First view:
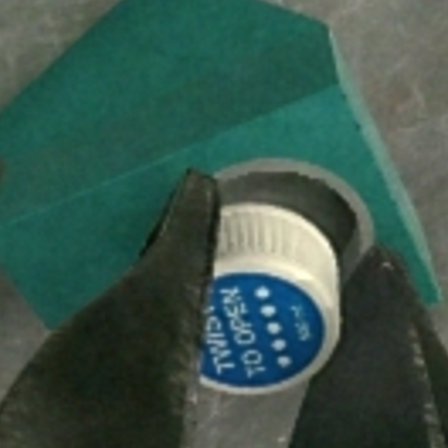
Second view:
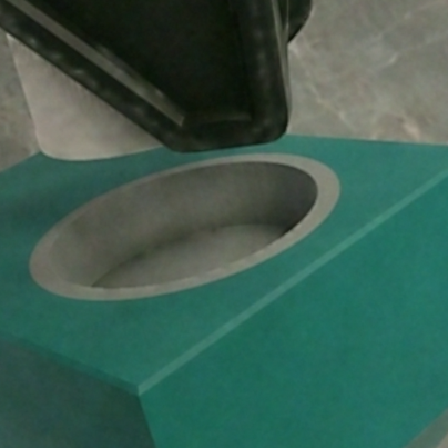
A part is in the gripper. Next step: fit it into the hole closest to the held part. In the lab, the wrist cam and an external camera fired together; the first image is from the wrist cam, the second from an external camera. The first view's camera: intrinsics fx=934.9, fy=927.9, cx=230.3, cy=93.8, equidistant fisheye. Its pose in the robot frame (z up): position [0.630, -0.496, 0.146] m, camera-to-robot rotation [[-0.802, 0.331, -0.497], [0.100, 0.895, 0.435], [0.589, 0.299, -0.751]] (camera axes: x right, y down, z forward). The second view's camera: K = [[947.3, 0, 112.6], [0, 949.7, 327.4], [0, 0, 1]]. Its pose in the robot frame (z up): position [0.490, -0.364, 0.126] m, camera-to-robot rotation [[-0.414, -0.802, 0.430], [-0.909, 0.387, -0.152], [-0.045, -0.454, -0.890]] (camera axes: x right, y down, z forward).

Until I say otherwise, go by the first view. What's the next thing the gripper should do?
Shift the part 4.2 mm right and 2.5 mm away from the camera. Then guide it straight in.
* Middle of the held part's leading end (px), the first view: (249, 276)
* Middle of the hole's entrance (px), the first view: (272, 246)
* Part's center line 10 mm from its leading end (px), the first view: (248, 311)
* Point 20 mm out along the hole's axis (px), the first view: (274, 313)
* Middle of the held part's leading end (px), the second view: (161, 109)
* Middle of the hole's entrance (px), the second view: (179, 219)
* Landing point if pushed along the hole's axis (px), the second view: (187, 202)
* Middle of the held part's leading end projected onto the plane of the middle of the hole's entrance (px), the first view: (249, 236)
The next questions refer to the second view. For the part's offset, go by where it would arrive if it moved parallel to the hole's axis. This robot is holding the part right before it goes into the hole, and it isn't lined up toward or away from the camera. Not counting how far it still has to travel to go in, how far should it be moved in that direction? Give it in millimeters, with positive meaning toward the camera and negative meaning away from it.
+4.7 mm
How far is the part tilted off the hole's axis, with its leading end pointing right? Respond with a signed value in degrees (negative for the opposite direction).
0
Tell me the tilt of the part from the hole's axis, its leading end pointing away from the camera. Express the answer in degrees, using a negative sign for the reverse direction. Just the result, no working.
-1
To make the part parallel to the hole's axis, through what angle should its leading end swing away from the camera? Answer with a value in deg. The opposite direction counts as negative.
1
